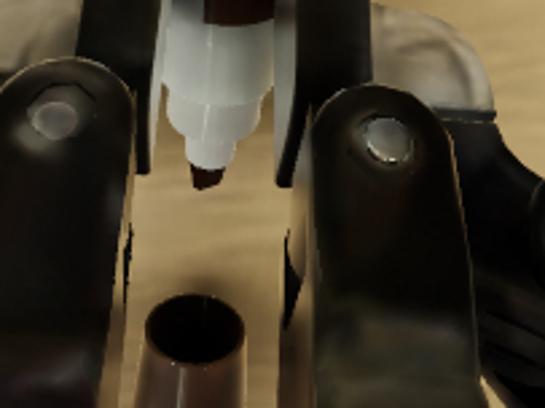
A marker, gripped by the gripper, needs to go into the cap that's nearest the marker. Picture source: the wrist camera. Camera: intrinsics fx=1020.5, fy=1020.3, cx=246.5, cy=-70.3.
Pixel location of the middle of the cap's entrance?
(195,328)
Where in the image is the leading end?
(208,188)
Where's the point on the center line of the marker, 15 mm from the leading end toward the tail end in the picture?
(216,102)
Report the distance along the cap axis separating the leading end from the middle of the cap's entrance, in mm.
25.6
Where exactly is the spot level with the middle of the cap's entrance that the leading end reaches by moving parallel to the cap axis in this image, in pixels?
(196,330)
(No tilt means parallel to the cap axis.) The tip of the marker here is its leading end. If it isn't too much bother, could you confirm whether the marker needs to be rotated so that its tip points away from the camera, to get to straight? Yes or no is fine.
No
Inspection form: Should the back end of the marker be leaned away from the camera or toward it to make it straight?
The back end should be leaned 6° away from the camera.
